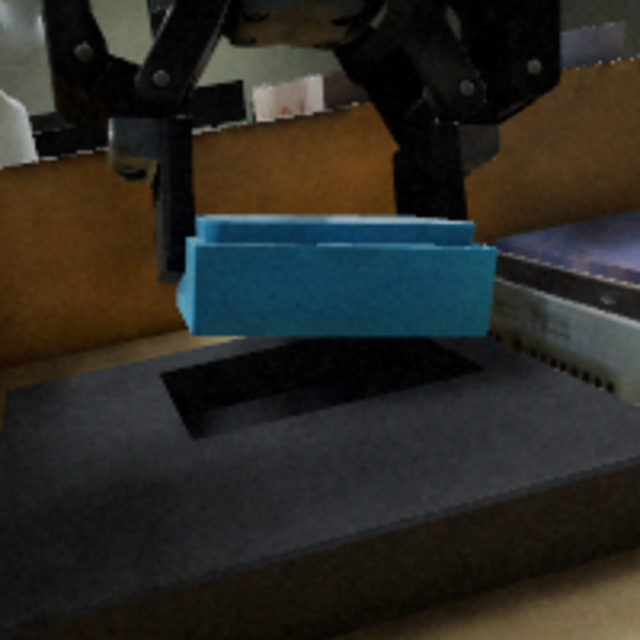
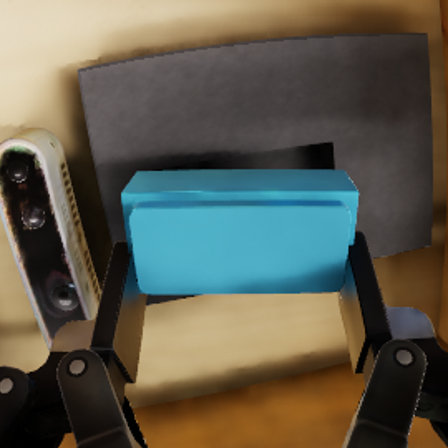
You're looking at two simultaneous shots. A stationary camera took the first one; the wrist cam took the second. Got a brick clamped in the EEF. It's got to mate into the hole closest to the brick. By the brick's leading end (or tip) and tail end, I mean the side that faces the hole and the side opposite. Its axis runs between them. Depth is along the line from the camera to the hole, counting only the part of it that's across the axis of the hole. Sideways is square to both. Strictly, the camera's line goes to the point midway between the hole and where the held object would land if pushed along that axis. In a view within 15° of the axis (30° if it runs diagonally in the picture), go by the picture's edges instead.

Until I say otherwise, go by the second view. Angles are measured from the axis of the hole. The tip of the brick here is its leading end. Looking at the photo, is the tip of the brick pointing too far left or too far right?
It's pointing too far right.
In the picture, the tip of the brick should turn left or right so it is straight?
left
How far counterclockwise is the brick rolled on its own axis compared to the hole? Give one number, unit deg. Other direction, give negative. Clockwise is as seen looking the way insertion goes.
-7
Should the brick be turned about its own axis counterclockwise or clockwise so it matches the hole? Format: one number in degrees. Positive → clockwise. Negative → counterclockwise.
-7
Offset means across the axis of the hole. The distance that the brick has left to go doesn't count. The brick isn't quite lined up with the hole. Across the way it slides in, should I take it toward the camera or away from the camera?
away
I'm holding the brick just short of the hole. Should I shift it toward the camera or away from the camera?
I should shift it away from the camera.
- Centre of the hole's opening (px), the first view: [308, 371]
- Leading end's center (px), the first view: [316, 319]
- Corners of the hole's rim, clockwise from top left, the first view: [158, 373], [394, 320], [487, 369], [192, 441]
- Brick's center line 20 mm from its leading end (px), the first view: [322, 235]
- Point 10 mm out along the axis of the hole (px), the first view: [304, 334]
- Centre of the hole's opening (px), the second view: [243, 207]
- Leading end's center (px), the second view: [240, 217]
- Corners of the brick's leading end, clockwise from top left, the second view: [136, 171], [344, 169], [337, 261], [146, 262]
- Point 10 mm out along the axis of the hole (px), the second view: [248, 216]
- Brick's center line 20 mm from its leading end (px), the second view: [239, 246]
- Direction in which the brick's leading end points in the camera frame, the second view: [-0.05, -0.45, 0.89]
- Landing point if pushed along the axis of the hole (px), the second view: [234, 206]
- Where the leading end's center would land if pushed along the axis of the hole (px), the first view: [321, 370]
